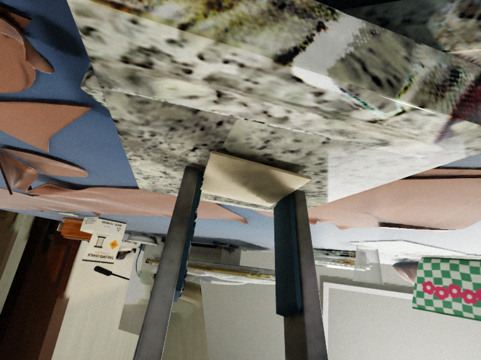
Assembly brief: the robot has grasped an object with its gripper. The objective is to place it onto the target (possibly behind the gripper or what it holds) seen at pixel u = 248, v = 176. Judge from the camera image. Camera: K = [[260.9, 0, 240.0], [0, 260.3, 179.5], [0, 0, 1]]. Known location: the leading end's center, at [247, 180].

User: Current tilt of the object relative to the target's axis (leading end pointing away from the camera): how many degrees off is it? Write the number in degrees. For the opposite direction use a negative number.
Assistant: 3
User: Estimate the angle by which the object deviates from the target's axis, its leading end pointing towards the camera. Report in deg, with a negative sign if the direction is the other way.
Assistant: -3
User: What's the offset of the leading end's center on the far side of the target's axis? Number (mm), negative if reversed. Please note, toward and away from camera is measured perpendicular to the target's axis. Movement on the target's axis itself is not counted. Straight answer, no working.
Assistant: -1
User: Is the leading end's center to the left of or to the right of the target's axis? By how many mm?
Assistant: 0 mm
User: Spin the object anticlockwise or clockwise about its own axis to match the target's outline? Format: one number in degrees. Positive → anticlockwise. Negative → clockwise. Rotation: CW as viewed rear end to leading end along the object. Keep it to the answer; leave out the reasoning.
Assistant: -2
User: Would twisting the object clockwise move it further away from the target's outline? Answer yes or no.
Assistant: No
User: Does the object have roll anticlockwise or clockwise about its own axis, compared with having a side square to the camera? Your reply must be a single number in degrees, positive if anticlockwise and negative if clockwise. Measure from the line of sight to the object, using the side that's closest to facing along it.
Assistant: -13
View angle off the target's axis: 71 degrees
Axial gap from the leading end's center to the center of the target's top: 2 mm
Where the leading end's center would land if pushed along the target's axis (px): [248, 175]
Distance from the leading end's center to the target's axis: 1 mm
